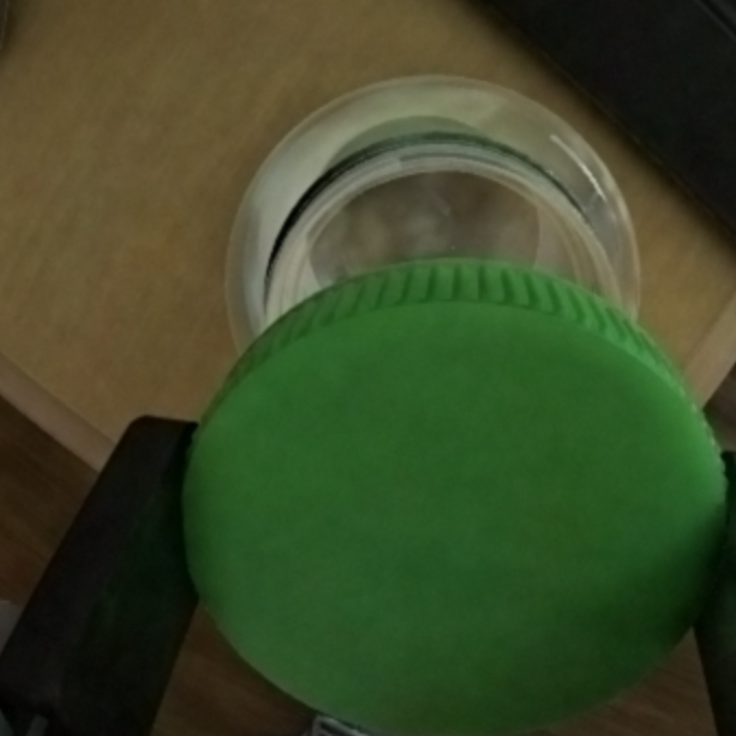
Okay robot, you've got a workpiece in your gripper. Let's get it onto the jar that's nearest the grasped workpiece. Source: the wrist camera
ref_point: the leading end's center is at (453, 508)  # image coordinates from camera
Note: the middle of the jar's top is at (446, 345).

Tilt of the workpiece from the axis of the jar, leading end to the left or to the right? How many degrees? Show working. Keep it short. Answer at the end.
Leading end at (453, 508)
10 mm back along its center line: (452, 559)
If it were straight, that would be at (459, 552)
The difference has a component of 8.0 px to the left
At about 9.73 px/mm, that's 8.0 / 9.73 = 0.8 mm
Its tail end leans asin(0.8 / 10) = 5° that way, so its leading end points to the right
Answer: right, 5°

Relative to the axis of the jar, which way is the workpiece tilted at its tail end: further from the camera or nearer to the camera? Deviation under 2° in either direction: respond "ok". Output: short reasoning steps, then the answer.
Leading end at (453, 508)
10 mm back along its center line: (452, 559)
If it were straight, that would be at (459, 552)
The difference has a component of 6.3 px further from the camera
At about 8.02 px/mm, that's 6.3 / 8.02 = 0.8 mm
Its tail end leans asin(0.8 / 10) = 5° that way, so its leading end points nearer to the camera
Answer: further

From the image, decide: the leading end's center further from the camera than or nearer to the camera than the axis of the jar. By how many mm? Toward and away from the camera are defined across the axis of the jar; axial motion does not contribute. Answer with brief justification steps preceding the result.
Leading end at (453, 508), jar at (446, 345)
Gap along the axis ≈ 14.6 mm
Pushed straight on, it lands at (447, 459)
Its miss has a component of 112.5 px further from the camera
Scale that way ≈ 7.13 px/mm
Offset = 112.5 / 7.13 = 15.8 mm
Answer: further, 15.8 mm
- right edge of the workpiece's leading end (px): (704, 469)
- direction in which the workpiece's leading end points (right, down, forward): [0.02, -0.20, 0.98]
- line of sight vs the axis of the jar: 15°
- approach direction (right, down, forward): [-0.05, -0.11, 0.99]
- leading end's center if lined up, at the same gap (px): (453, 379)
